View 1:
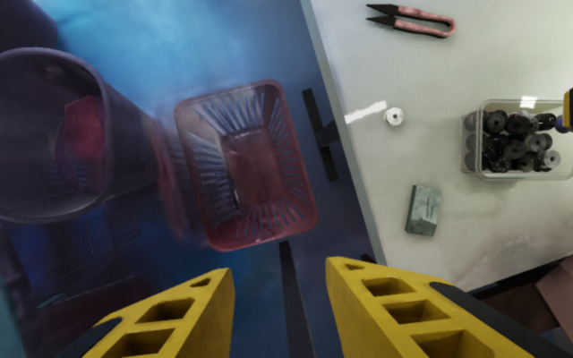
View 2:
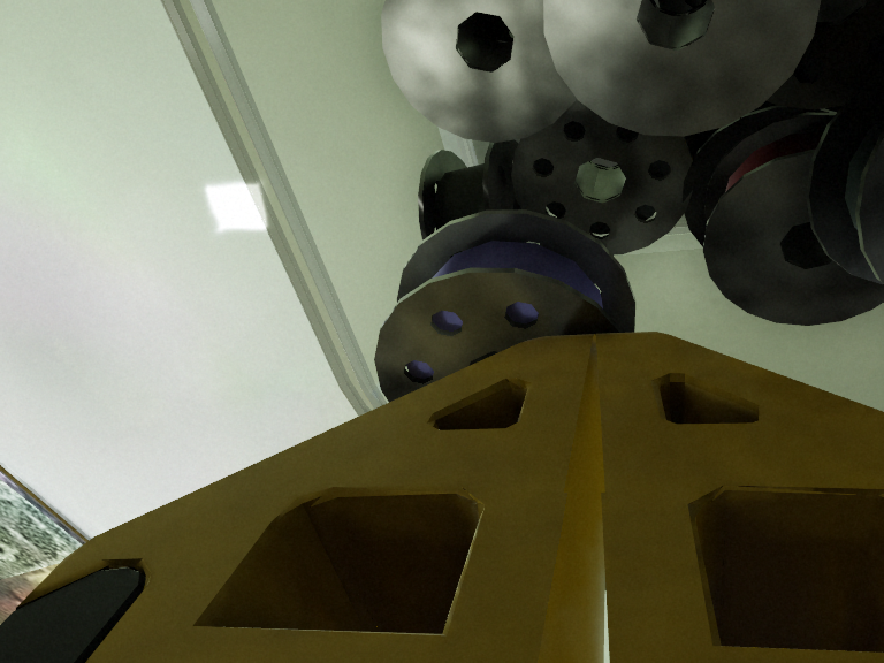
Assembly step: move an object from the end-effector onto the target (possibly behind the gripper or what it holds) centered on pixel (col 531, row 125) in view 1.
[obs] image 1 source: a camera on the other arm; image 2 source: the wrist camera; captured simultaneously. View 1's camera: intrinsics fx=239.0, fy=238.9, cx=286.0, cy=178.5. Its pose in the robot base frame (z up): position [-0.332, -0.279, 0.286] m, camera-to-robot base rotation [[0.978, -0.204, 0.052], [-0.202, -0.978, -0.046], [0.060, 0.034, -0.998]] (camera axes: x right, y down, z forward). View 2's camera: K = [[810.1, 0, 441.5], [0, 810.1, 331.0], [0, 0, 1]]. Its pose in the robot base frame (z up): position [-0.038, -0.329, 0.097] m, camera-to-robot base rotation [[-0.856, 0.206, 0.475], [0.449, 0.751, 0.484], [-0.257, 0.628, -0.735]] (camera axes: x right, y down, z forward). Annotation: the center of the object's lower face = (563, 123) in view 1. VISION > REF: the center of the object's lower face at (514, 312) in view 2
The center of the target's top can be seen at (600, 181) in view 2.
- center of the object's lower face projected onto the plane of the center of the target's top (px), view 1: (534, 128)
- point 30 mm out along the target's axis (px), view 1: (561, 120)
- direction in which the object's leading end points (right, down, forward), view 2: [0.18, -0.63, 0.76]
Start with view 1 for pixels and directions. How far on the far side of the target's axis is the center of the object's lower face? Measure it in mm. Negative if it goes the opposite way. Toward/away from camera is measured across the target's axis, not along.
3
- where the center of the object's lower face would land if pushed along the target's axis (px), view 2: (563, 155)
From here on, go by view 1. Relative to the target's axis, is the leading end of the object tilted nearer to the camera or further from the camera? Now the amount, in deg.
4° further
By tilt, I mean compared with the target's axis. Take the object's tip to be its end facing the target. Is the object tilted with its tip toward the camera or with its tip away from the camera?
It's tilted 4° with its tip away from the camera.
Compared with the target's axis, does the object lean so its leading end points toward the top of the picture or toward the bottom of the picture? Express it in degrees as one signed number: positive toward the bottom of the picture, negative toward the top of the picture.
1
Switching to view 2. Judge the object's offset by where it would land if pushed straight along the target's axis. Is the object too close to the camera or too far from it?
Too close
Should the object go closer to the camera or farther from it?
Farther
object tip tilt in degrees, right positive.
-4
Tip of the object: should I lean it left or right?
Right.
